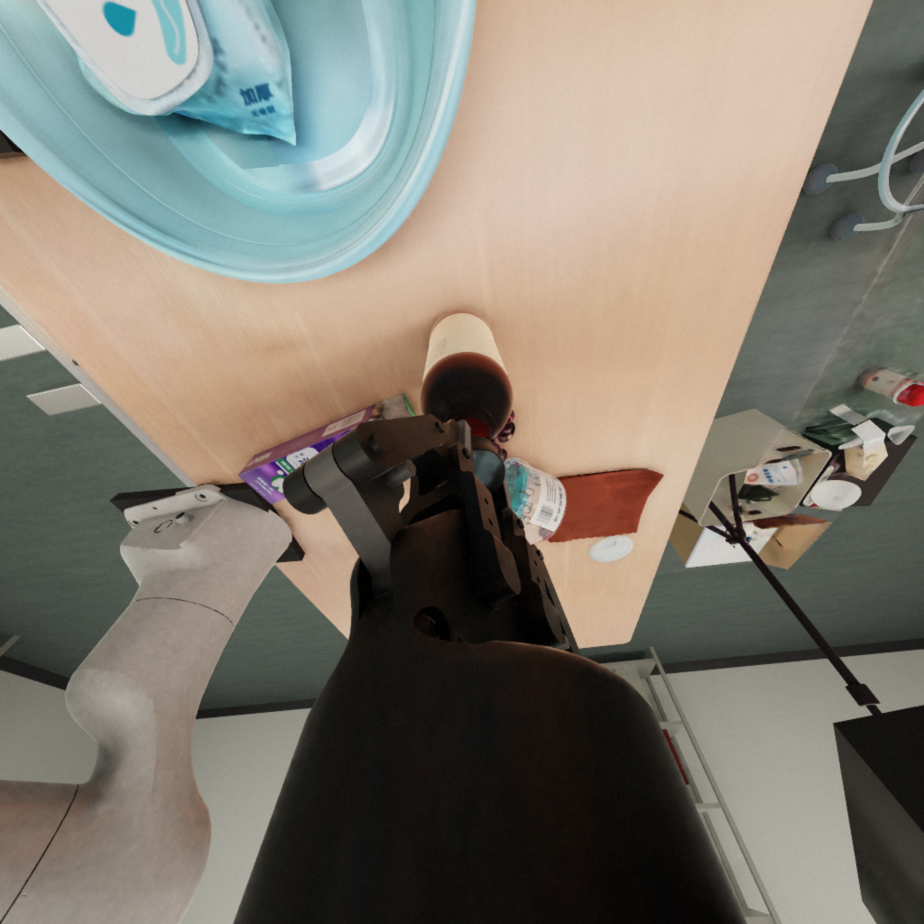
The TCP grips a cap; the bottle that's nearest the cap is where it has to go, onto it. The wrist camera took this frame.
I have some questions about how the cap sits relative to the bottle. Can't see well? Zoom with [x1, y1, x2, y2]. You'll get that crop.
[390, 380, 530, 520]
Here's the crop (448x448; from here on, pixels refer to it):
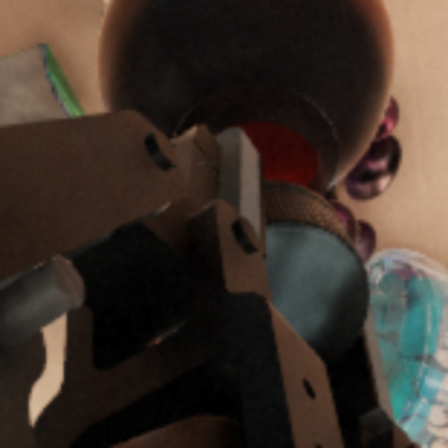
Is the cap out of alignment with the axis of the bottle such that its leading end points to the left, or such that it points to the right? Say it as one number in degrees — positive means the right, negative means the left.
-7
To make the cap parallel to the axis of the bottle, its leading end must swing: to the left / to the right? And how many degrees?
Right, 7°
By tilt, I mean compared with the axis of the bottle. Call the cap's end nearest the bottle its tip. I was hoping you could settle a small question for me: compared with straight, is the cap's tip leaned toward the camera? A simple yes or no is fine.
No
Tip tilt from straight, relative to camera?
13° away from the camera.
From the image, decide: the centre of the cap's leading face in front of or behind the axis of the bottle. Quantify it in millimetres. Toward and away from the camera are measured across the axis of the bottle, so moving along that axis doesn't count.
Behind, 5 mm
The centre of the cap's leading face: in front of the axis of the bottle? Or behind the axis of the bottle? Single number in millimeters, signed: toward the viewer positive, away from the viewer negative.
-5
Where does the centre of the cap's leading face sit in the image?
[262, 261]
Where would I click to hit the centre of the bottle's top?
[254, 160]
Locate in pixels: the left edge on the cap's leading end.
[175, 274]
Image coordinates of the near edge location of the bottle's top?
[248, 85]
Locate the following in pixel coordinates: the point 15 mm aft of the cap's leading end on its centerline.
[278, 301]
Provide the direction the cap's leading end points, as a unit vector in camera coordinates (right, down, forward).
[-0.13, -0.42, 0.90]
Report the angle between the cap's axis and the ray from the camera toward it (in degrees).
27°
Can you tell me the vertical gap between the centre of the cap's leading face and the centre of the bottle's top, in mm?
25 mm
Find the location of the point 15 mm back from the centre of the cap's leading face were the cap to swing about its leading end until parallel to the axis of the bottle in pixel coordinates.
[267, 319]
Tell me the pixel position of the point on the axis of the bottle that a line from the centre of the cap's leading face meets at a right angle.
[260, 238]
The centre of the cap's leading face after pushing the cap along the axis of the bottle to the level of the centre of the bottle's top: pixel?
[256, 182]
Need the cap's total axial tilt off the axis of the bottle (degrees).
15°
